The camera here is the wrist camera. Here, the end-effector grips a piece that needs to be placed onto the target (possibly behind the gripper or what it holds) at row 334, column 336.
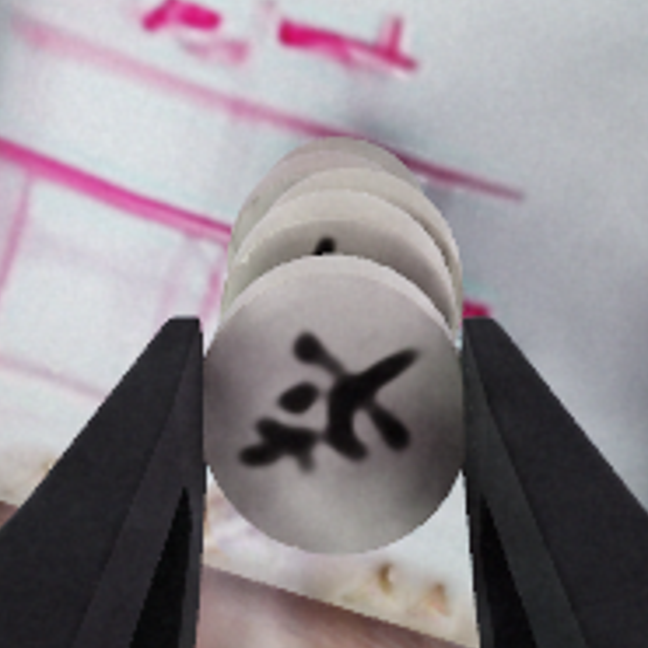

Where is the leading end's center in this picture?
(333, 381)
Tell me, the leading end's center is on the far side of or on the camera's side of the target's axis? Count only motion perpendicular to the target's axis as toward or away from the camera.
far side
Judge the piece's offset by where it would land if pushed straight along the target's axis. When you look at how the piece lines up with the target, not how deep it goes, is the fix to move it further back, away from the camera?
No
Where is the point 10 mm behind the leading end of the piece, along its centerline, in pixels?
(333, 413)
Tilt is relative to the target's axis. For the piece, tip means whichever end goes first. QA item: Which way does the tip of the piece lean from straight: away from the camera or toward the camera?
The tip leans 10° away from the camera.
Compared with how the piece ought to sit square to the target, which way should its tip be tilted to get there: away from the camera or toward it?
Toward it
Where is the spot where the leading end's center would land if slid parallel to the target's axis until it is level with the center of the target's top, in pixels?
(335, 356)
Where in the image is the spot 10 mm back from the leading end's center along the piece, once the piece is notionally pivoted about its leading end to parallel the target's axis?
(329, 431)
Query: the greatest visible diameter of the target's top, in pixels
243
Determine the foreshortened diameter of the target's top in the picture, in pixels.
228
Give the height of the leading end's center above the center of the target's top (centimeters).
0.57
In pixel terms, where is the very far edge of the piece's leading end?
(322, 511)
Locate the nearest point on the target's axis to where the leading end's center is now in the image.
(334, 358)
